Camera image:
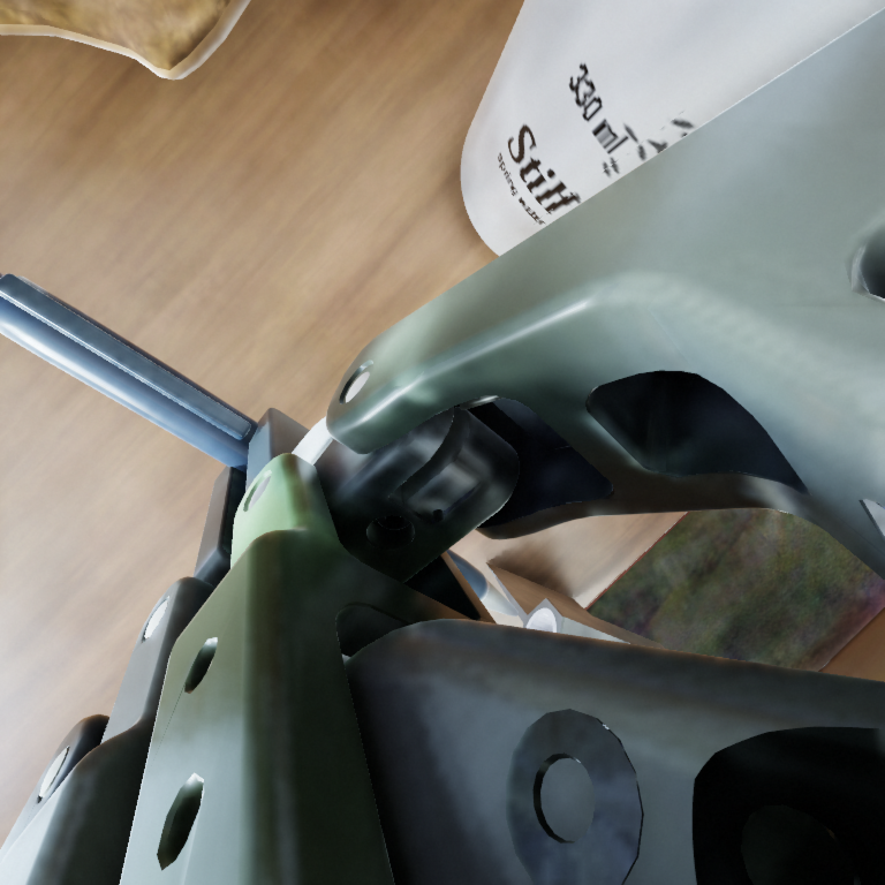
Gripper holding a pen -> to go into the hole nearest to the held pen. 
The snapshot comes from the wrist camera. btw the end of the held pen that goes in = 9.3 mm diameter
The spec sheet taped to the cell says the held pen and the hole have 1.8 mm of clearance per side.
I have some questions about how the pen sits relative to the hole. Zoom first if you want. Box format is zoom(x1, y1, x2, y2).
zoom(400, 540, 580, 720)
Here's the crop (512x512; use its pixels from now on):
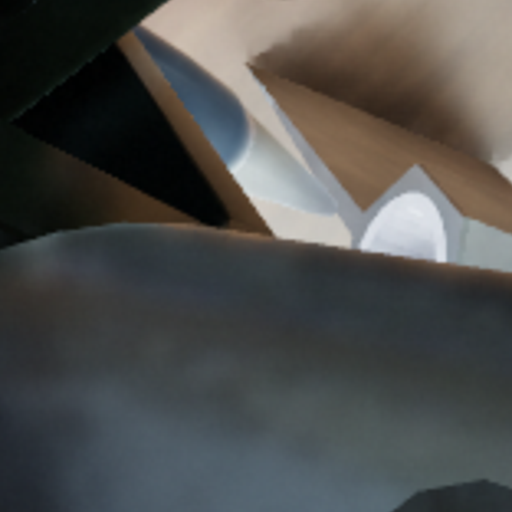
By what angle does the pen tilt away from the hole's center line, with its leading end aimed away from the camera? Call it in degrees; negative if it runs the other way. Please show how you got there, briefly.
If it were straight, the pen would be seen about 62° from end-on
It's seen about 48° from end-on
Its rear end leans 62 - 48 = 14° nearer to the camera, so its leading end points further from the camera
So: 14
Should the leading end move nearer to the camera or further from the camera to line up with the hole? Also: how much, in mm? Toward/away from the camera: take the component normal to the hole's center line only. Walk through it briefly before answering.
Leading end at (335, 211), hole at (394, 277)
Gap along the axis ≈ 6.0 mm
Pushed straight in, it lands at (388, 232)
Its miss has a component of 19.1 px further from the camera
Scale that way ≈ 5.59 px/mm
Offset = 19.1 / 5.59 = 3.4 mm
So: Nearer, 3.4 mm
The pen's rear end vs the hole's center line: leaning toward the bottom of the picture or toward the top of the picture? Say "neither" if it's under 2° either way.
Up
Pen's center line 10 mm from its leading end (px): (263, 167)
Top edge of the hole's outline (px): (414, 208)
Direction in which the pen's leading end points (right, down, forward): [0.73, 0.55, 0.41]
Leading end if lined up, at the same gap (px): (339, 256)
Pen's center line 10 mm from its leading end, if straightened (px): (244, 175)
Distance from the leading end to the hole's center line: 5.0 mm
